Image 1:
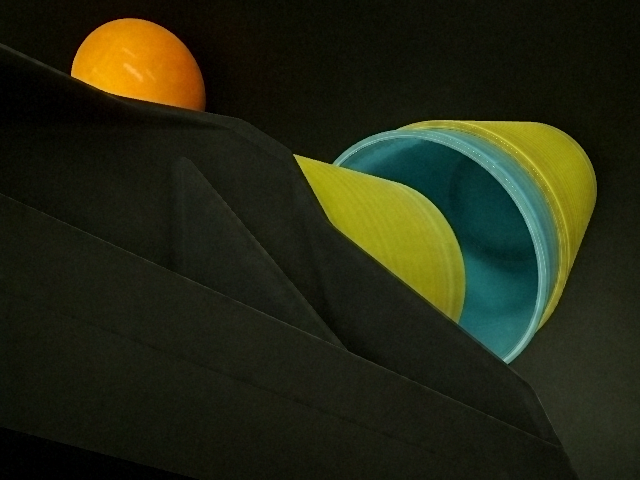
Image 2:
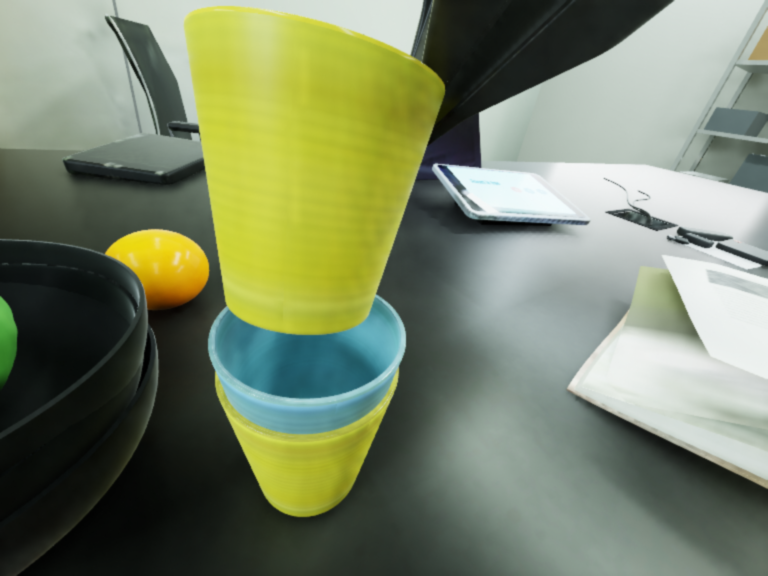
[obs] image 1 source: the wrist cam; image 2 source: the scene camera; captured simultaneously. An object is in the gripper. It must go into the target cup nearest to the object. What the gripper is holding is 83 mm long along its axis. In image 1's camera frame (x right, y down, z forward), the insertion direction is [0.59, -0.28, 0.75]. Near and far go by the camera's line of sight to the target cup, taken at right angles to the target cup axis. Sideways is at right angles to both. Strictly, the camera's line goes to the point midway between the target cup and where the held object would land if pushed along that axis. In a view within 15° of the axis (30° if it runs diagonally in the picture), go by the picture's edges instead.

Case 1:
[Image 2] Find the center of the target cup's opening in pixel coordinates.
(313, 326)

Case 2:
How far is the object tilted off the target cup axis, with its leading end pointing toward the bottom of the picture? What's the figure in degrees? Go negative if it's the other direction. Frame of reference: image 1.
+12

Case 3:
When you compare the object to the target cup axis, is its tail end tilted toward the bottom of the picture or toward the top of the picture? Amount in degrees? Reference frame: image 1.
12° up

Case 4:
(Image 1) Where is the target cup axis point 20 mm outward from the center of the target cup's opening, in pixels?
(377, 285)

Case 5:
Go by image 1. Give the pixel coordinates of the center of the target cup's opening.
(412, 262)

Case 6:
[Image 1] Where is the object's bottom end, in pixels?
(381, 275)

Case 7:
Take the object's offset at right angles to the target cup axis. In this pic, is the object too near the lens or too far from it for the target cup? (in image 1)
Too far

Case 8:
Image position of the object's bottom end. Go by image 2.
(301, 304)

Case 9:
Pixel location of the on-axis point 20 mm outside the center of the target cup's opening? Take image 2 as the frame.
(314, 285)

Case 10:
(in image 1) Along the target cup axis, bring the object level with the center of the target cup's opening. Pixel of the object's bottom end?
(397, 264)

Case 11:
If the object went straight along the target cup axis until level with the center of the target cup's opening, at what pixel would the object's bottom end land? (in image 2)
(301, 322)

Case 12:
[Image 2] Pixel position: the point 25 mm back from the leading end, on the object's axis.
(307, 243)

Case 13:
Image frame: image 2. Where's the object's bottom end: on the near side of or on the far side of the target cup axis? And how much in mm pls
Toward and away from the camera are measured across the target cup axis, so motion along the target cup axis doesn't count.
2.3 mm to the far side

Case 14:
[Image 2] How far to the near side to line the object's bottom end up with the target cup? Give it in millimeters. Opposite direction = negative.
+2.3

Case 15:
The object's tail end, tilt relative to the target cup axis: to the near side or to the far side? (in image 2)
Far side

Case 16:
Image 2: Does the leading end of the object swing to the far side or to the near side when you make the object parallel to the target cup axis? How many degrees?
12° to the far side
